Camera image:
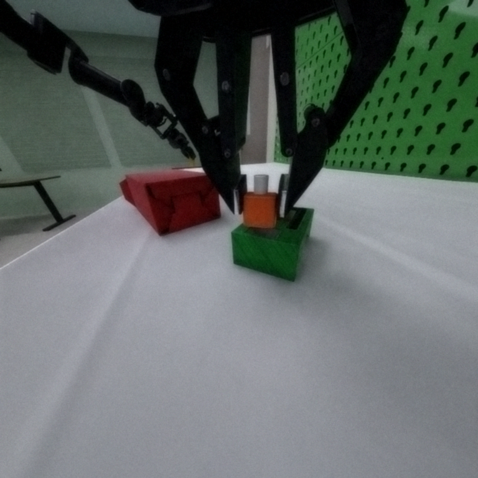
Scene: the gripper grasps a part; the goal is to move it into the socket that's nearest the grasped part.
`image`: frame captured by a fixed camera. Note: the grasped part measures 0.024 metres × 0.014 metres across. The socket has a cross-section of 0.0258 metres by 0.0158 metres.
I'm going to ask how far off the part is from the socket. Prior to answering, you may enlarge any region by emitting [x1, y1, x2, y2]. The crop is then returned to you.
[190, 170, 310, 290]
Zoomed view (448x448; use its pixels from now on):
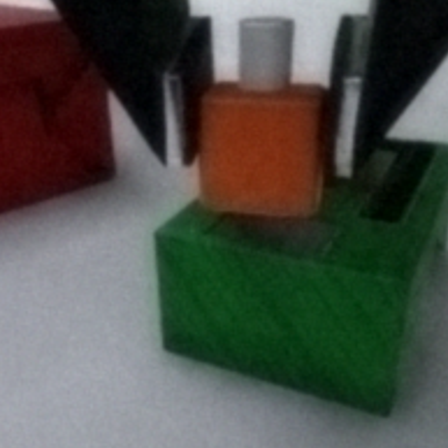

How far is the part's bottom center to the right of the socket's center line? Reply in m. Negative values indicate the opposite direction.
-0.0032

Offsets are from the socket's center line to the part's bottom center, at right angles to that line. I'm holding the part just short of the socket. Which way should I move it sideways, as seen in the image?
Right.

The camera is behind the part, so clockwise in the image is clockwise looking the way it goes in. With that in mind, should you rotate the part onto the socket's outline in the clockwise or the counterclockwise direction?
Rotate it in the clockwise direction.

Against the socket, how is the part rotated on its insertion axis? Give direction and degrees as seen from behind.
Anticlockwise 14°

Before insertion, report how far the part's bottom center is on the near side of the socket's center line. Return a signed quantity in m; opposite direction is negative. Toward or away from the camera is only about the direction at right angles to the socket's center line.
+0.0067

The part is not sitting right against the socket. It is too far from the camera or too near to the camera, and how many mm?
Too near to the camera, by 6.7 mm.

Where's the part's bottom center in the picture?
(260, 203)

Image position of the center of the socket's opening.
(274, 228)

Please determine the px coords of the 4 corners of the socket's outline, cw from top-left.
(205, 232), (235, 205), (343, 223), (321, 255)

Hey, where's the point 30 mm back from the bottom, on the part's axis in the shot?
(265, 54)

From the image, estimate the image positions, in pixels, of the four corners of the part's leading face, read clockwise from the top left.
(213, 188), (318, 196), (314, 221), (199, 211)

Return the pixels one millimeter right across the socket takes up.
4.5

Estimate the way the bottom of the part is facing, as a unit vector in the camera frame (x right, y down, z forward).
[0.03, 0.88, 0.47]

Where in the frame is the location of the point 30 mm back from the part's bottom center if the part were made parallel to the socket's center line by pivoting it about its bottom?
(262, 54)

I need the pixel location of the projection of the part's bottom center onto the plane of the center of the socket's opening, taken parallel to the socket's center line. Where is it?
(259, 241)
